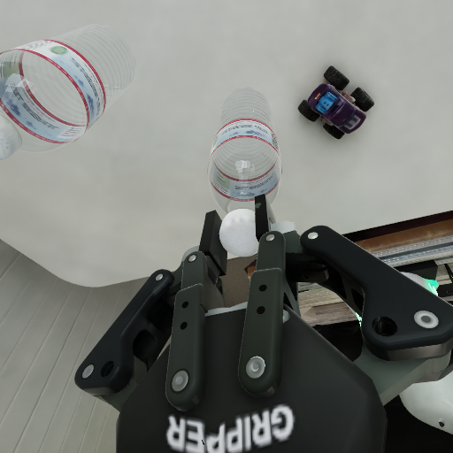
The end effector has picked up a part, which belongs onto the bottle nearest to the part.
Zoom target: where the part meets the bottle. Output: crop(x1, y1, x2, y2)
crop(190, 150, 290, 250)
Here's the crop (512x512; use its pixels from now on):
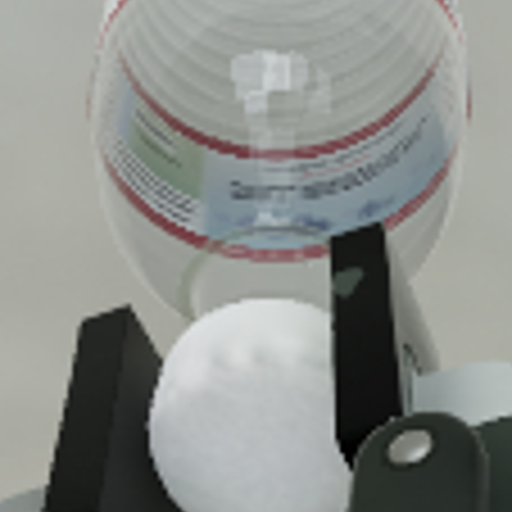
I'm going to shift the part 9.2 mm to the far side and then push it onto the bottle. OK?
Not yet. Tilt the part's tail end 5° right and 18° to the far side, pivoting on its leading end. Then make that move, and guide it straight on.
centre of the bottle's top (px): (274, 350)
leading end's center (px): (273, 404)
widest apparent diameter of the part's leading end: 233 px
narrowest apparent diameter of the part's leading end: 203 px
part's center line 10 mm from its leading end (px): (266, 444)
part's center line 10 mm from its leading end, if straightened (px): (274, 465)
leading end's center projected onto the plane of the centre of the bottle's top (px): (273, 300)
